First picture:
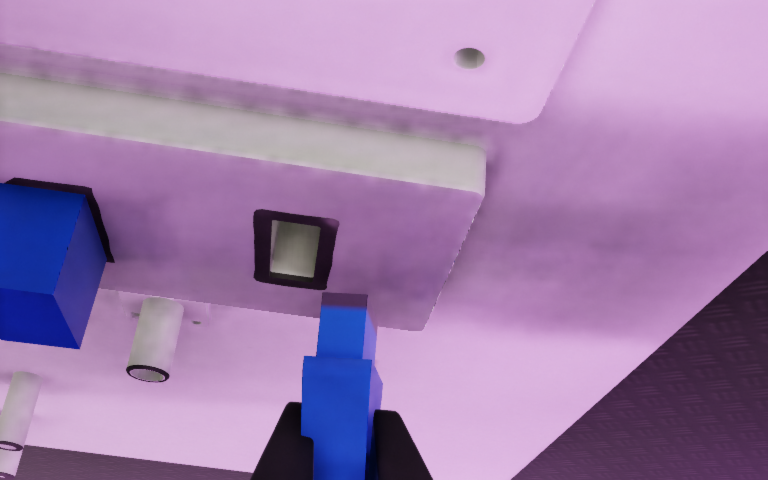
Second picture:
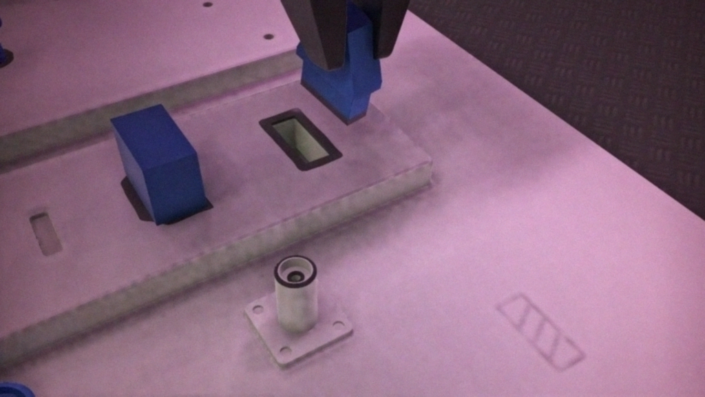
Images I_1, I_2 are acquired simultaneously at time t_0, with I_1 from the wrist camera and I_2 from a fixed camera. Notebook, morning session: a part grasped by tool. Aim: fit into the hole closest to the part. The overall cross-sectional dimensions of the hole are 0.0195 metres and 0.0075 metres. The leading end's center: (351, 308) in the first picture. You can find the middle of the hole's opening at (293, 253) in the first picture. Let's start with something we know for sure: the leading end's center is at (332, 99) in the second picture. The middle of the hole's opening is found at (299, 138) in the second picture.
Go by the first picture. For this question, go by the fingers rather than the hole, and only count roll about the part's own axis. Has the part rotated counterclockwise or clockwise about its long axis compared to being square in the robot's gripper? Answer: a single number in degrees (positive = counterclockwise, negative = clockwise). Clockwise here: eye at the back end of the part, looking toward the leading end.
14
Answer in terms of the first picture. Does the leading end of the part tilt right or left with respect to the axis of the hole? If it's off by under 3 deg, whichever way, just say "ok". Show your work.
Leading end at (351, 308)
20 mm back along its center line: (340, 441)
If it were straight, that would be at (336, 436)
The difference has a component of 5.1 px right
At about 6.95 px/mm, that's 5.1 / 6.95 = 0.7 mm
Its back end leans asin(0.7 / 20) = 2° that way, so its leading end points left
Answer: ok
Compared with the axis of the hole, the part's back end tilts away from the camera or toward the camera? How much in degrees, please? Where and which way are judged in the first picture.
away, 11 deg
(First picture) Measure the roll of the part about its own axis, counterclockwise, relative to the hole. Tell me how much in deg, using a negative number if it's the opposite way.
11
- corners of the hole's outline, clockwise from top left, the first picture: (270, 219), (321, 226), (313, 283), (268, 276)
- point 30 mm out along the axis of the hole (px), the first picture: (263, 440)
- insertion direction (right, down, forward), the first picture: [0.09, -0.87, 0.48]
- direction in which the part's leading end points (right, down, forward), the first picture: [0.07, -0.95, 0.31]
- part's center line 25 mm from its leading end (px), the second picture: (346, 19)
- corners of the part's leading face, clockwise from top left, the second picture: (300, 83), (319, 74), (366, 115), (347, 126)
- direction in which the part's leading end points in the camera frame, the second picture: [-0.15, 0.63, 0.76]
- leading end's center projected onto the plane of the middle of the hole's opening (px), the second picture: (332, 125)
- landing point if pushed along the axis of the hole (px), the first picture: (357, 261)
